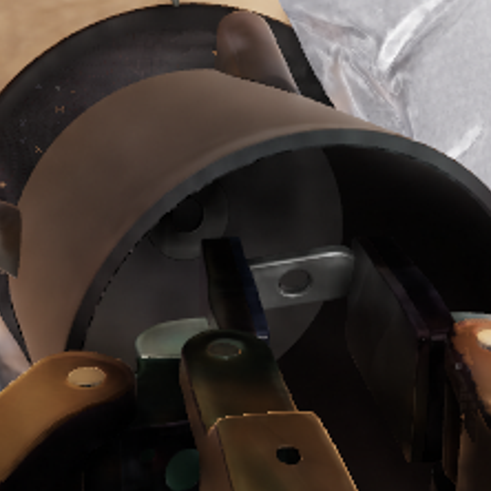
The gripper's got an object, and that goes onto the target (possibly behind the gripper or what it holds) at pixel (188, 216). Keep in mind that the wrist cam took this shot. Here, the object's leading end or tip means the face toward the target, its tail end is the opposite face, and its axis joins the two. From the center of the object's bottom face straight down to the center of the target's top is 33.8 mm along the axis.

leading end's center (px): (291, 274)
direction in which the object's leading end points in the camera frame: [0.00, -0.47, 0.88]
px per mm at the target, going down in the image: 4.5
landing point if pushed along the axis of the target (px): (229, 223)

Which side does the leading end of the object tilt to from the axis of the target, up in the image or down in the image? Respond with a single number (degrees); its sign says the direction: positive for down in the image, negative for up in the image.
-13.7

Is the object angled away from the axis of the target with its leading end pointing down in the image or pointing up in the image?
up

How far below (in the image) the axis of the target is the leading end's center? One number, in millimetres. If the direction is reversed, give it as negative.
2.0

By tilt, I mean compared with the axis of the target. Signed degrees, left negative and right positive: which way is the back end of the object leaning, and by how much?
-11.7°
